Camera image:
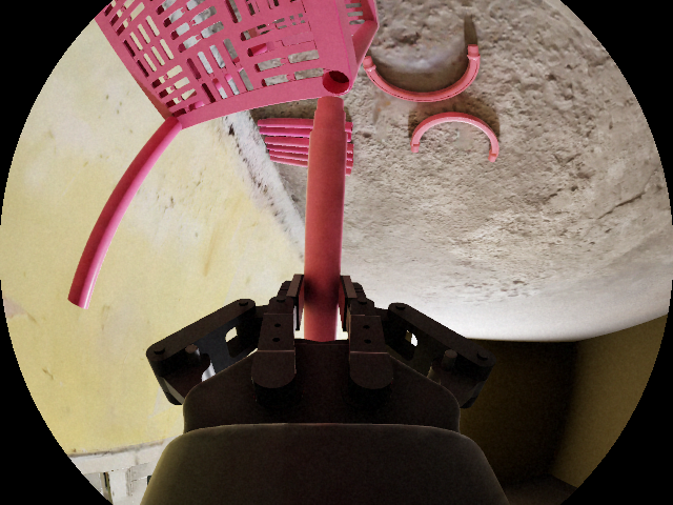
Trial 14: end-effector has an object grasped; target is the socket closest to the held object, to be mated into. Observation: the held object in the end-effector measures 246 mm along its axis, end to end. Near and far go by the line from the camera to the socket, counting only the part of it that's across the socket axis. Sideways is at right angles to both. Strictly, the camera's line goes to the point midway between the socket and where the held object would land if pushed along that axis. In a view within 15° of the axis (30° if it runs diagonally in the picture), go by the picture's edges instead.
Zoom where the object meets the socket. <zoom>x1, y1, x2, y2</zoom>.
<zoom>260, 30, 400, 170</zoom>
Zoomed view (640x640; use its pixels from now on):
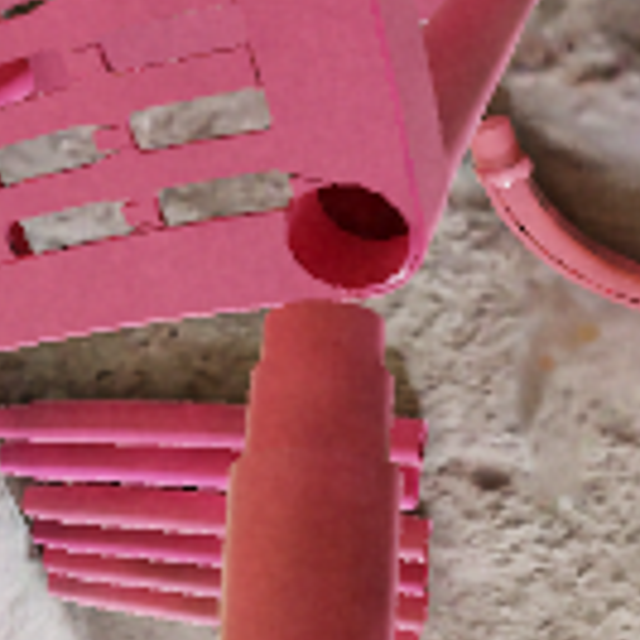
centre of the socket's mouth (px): [347, 237]
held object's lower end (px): [325, 324]
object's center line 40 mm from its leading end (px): [310, 575]
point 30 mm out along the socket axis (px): [303, 316]
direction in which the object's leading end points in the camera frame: [0.05, -0.98, -0.20]
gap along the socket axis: 30.8 mm
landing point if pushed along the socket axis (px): [368, 242]
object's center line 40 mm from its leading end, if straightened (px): [250, 480]
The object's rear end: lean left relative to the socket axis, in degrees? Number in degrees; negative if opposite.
-20
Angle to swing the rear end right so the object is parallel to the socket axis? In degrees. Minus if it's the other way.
-20
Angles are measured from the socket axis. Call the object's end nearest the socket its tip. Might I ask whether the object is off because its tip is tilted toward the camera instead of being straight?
Yes
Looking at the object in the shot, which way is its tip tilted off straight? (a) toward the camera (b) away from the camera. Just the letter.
a
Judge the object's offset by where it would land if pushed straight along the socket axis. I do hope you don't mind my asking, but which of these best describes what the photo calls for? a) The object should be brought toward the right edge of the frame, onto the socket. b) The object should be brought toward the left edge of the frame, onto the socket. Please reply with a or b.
b
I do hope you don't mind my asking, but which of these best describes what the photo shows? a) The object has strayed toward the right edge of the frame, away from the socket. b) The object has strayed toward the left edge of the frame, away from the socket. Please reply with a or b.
a
